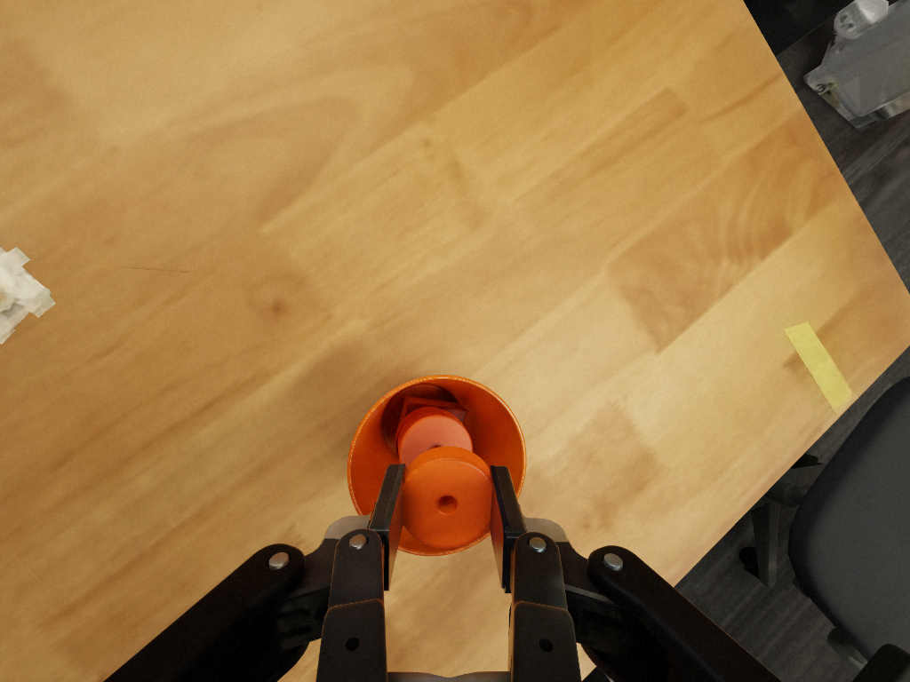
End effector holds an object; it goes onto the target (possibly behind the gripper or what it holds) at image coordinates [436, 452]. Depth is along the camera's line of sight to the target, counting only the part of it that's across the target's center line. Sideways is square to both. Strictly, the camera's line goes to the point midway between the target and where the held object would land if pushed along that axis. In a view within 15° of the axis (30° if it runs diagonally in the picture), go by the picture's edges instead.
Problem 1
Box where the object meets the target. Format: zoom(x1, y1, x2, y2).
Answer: zoom(330, 390, 560, 620)
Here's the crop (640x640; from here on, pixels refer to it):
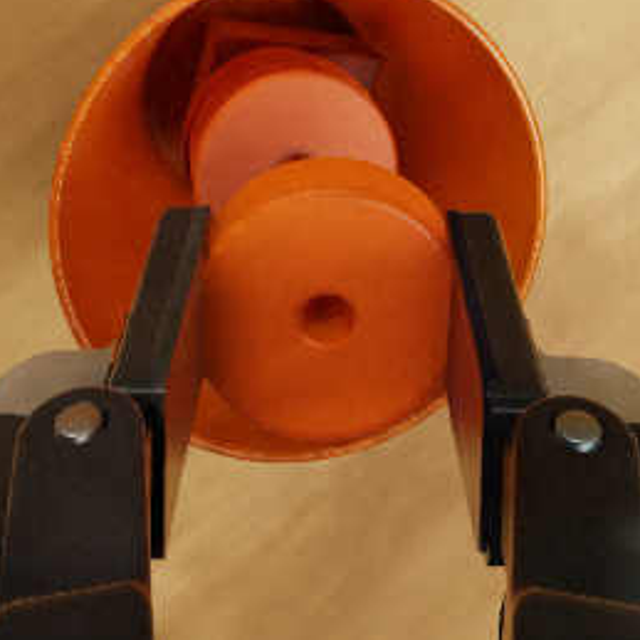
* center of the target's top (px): [298, 175]
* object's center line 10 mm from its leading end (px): [328, 320]
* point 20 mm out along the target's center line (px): [315, 214]
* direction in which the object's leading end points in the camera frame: [-0.02, -0.18, 0.98]
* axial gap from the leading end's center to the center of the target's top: 34 mm
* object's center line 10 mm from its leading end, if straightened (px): [340, 306]
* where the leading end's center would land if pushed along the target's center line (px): [295, 196]
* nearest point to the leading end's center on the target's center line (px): [331, 250]
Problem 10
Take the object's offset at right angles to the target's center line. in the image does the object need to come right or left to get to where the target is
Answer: right
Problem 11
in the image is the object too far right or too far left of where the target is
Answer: too far left
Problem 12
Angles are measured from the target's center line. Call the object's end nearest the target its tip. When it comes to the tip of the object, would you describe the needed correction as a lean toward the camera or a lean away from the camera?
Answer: Away
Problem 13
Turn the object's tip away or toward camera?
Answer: away
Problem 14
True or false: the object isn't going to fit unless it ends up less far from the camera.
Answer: True
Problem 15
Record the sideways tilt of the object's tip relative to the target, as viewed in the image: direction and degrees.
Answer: Right, 13°
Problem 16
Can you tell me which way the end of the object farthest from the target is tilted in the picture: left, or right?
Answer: Left
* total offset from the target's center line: 4 mm
